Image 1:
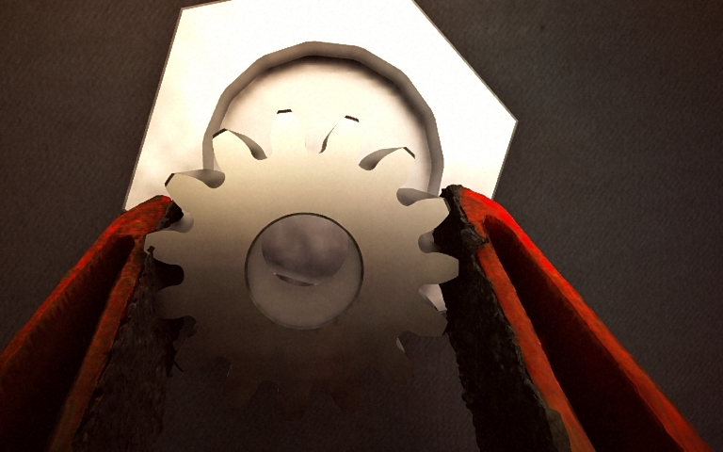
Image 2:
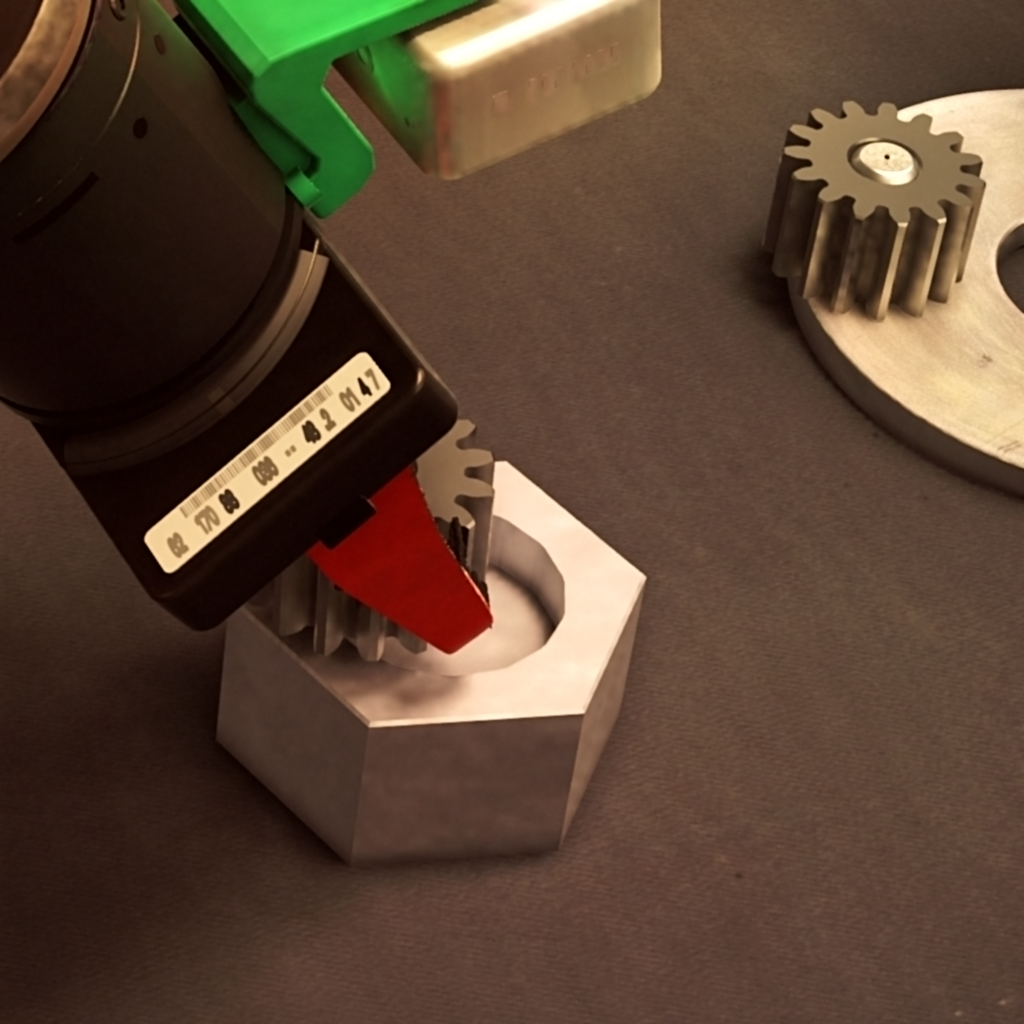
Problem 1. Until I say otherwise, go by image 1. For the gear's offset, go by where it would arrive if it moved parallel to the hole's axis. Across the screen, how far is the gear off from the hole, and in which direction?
4 mm to the left

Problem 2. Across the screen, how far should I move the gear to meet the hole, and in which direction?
4 mm to the right

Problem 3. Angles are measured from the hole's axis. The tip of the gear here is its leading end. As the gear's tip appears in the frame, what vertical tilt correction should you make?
Tip tilted down

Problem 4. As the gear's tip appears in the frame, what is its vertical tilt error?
Tip tilted up

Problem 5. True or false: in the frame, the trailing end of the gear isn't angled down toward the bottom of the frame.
False

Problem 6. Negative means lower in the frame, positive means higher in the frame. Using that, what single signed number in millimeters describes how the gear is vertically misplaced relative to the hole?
-14 mm

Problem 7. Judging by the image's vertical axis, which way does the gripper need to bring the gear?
Up

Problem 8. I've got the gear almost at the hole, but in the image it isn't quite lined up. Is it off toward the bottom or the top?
bottom
